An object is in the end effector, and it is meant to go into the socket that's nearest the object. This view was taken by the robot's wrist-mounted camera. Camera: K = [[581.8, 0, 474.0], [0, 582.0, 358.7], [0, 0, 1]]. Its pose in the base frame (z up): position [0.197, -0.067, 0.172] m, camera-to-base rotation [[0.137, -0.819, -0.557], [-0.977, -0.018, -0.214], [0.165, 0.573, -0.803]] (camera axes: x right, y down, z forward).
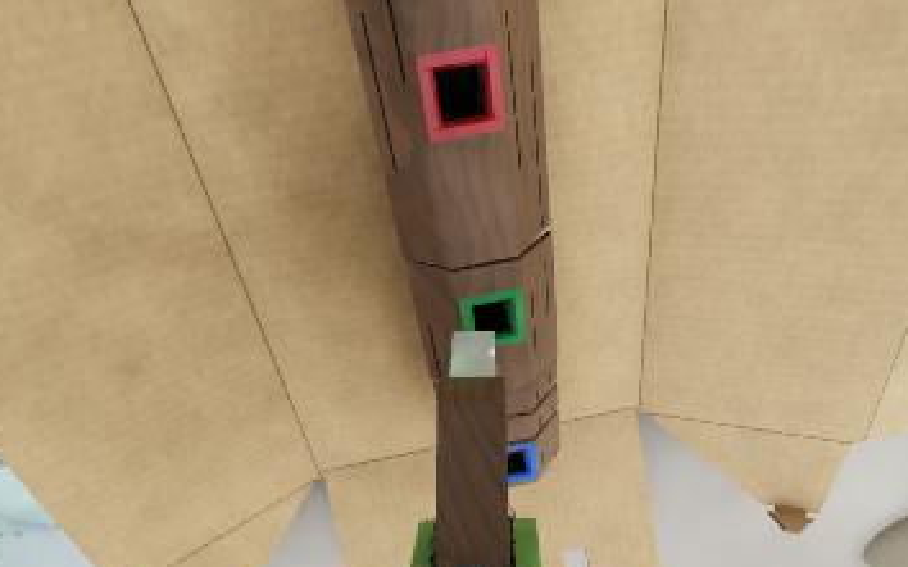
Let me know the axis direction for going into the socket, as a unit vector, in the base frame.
[0.00, 0.00, -1.00]
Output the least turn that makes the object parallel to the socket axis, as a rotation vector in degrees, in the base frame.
[11, -5, 0]
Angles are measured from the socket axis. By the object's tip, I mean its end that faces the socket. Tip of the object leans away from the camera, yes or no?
Yes
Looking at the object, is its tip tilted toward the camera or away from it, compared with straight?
away
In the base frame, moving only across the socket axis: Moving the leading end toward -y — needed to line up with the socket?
yes
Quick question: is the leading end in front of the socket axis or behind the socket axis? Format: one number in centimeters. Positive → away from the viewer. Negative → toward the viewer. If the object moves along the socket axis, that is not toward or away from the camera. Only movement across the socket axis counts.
-0.5
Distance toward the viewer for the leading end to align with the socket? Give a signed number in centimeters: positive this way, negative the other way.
-0.5
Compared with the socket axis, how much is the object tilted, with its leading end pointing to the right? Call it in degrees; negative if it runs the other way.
8
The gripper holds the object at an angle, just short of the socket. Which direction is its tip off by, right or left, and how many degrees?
Right, 8 degrees
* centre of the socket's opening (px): (493, 320)
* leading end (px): (473, 343)
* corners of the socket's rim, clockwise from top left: (470, 307), (512, 298), (516, 334), (475, 342)
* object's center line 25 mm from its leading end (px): (473, 387)
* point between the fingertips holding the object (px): (475, 552)
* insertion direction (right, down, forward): [-0.16, -0.57, 0.80]
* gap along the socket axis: 1.6 cm
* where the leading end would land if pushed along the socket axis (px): (466, 317)
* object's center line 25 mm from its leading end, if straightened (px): (489, 394)
